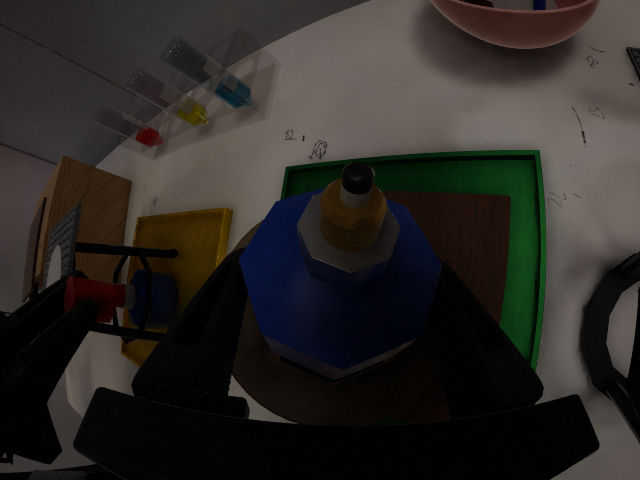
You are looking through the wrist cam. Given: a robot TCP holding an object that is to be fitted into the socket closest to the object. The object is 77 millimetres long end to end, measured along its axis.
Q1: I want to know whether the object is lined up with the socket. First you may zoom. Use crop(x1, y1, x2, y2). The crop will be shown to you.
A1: crop(190, 130, 540, 480)
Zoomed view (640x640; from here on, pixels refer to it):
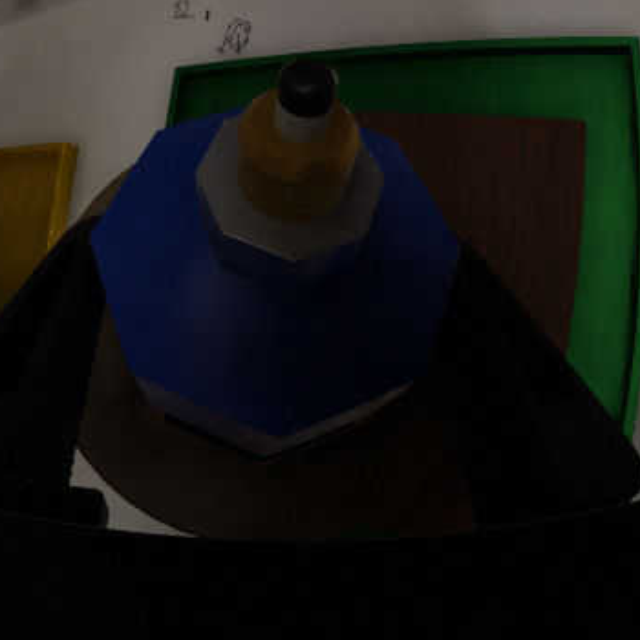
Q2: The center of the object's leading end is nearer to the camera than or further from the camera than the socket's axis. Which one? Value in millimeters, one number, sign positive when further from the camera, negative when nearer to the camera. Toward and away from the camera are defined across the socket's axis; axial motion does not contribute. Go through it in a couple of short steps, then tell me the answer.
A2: Leading end at (266, 308), socket at (265, 315)
Gap along the axis ≈ 3.7 mm
Pushed straight in, it lands at (266, 312)
Its miss has a component of 2.7 px further from the camera
Scale that way ≈ 4.02 px/mm
Offset = 2.7 / 4.02 = 0.7 mm
Answer: +0.7
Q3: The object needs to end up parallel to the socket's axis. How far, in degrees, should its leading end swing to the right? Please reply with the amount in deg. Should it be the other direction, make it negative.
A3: 0
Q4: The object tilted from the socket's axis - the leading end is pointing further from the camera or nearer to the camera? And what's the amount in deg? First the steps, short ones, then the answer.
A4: If it were straight, the object would be seen about 16° from end-on
It's seen about 21° from end-on
Its back end leans 21 - 16 = 5° further from the camera, so its leading end points nearer to the camera
Answer: nearer, 5 degrees
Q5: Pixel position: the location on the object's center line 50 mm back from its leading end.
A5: (288, 195)
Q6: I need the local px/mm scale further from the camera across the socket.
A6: 4.0
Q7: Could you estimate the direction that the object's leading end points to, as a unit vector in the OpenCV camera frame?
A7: [-0.02, 0.51, 0.86]
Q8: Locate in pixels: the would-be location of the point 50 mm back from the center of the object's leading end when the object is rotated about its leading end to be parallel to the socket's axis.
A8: (283, 216)
